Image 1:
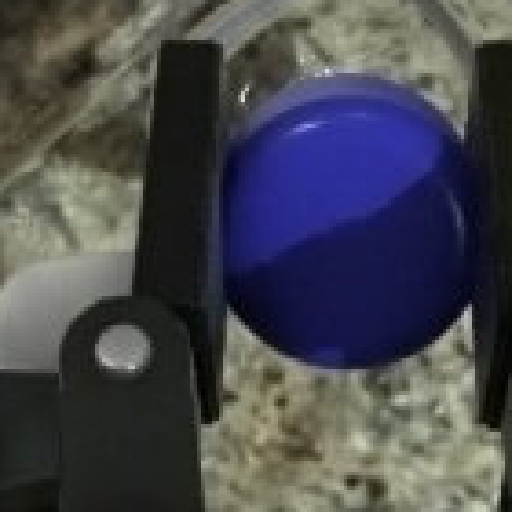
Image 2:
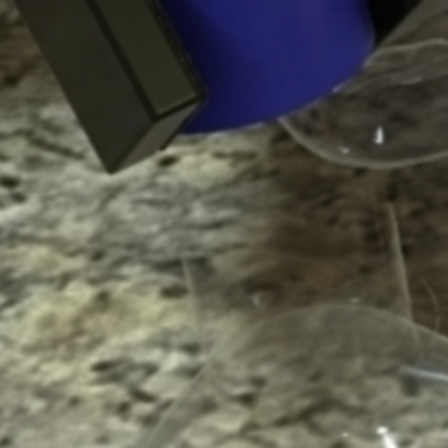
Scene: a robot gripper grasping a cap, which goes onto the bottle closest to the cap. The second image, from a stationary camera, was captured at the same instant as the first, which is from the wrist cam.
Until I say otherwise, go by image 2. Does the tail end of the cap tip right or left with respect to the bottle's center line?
Left
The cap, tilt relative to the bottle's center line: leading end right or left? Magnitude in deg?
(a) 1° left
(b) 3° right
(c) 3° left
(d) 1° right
b
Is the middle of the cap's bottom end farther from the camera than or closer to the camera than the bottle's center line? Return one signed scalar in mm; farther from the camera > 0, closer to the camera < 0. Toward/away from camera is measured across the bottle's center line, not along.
3.8
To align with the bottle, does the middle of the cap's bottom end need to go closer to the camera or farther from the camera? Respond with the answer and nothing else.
Closer
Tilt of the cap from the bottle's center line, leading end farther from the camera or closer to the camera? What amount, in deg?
Closer, 7°
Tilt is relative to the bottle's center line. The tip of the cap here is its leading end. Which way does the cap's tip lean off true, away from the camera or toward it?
Toward
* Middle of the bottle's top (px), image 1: (346, 158)
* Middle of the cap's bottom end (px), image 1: (347, 202)
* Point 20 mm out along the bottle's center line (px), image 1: (349, 167)
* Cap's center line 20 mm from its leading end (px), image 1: (348, 244)
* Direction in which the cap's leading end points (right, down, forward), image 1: [0.02, -0.18, 0.98]
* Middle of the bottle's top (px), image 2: (288, 235)
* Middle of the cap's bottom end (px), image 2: (241, 68)
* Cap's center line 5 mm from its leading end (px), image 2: (230, 29)
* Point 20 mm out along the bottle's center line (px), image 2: (260, 92)
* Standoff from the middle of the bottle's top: 21.3 mm
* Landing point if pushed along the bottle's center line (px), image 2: (271, 220)
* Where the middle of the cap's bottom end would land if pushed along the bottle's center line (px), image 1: (344, 188)
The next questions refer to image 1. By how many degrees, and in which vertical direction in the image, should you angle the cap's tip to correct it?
8° down
